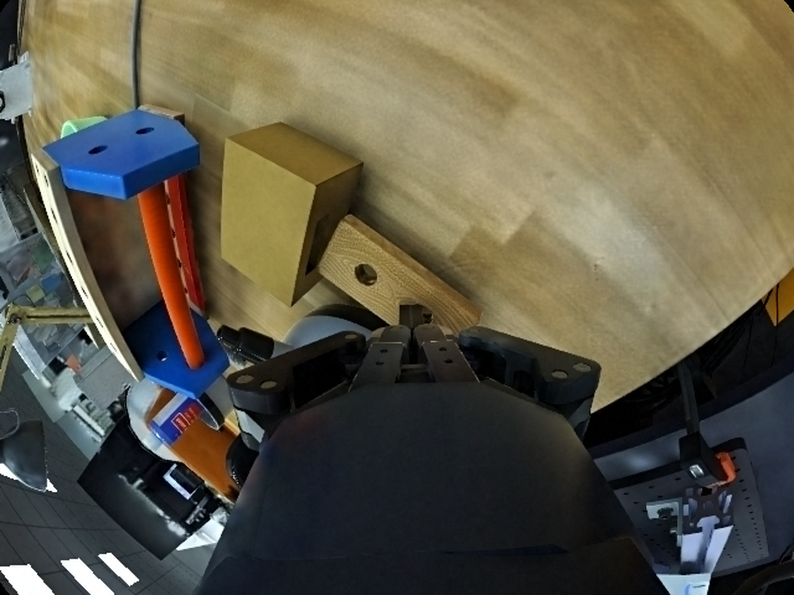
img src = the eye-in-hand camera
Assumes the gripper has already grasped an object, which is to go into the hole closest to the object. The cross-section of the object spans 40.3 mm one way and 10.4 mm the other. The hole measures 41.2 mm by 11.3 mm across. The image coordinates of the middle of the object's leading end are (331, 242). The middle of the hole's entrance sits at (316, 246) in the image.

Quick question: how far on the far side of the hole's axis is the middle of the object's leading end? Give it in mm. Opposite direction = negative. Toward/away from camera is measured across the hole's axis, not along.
1.1

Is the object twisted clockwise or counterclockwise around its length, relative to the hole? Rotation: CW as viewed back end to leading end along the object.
clockwise

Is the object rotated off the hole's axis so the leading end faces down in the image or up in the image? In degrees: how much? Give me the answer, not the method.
4° up

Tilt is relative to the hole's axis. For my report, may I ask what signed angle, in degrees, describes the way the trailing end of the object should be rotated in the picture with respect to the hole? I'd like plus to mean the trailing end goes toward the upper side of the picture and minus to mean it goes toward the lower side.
+4°

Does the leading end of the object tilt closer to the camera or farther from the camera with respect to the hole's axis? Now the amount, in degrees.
7° closer

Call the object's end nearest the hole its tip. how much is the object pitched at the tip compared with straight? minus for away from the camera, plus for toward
+7°

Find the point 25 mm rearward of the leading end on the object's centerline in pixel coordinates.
(367, 268)

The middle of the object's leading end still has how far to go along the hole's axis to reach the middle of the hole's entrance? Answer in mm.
5.9 mm

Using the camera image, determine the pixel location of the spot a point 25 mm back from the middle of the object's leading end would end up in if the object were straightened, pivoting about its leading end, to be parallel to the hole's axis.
(368, 265)

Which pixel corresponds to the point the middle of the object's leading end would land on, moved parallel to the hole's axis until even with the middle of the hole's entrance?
(322, 237)
